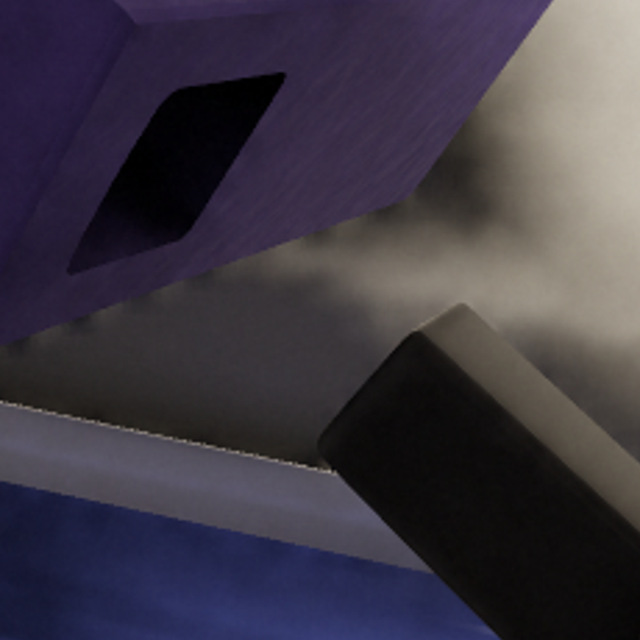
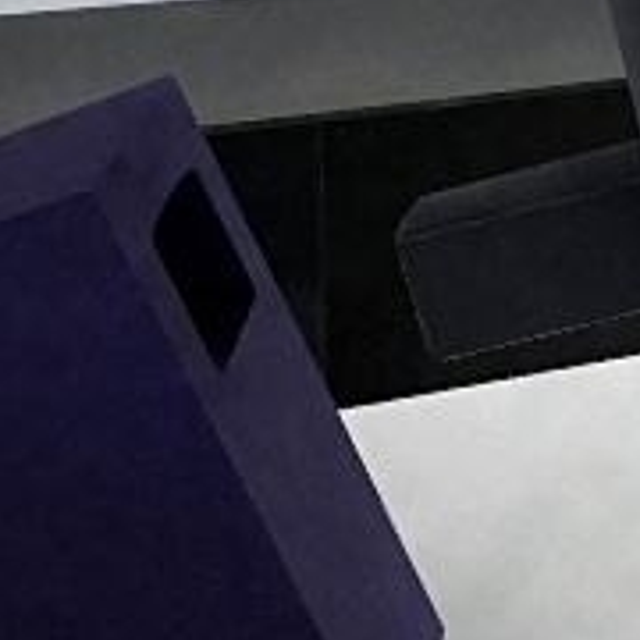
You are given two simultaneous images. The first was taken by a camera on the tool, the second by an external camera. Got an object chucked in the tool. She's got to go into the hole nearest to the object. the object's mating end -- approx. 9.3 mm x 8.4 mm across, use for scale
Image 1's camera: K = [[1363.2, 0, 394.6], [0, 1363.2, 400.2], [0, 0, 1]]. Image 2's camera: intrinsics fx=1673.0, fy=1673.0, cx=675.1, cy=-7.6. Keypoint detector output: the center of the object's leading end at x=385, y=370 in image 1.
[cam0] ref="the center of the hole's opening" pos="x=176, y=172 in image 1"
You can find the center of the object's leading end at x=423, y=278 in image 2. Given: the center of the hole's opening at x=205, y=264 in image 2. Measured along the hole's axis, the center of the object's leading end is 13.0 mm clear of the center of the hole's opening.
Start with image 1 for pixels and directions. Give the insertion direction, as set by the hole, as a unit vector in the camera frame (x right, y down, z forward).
[-0.71, -0.69, 0.15]

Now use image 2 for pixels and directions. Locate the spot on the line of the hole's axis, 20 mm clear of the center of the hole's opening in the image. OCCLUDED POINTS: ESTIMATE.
x=502, y=157

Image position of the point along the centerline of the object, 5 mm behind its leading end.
x=500, y=257

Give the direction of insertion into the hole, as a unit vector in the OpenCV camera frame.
[-0.94, 0.34, 0.06]

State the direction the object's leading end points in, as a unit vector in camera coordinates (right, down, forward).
[-0.96, 0.27, 0.07]

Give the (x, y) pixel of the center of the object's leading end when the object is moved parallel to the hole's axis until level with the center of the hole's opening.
x=228, y=347

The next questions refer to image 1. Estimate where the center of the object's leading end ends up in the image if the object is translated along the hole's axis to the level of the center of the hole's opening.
x=206, y=198

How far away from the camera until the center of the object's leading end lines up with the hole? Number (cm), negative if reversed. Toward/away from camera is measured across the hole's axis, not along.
-0.54

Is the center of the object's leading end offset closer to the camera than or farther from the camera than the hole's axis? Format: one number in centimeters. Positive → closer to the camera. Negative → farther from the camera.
-0.54

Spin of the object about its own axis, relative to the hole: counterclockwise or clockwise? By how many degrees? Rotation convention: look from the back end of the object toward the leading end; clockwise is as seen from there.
clockwise, 8°

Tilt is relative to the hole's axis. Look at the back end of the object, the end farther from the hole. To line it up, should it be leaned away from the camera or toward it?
Toward it

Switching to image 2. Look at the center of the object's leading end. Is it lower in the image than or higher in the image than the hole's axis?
lower

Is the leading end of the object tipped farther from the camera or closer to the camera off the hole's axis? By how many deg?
0°

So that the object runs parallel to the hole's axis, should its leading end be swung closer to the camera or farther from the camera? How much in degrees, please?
0°
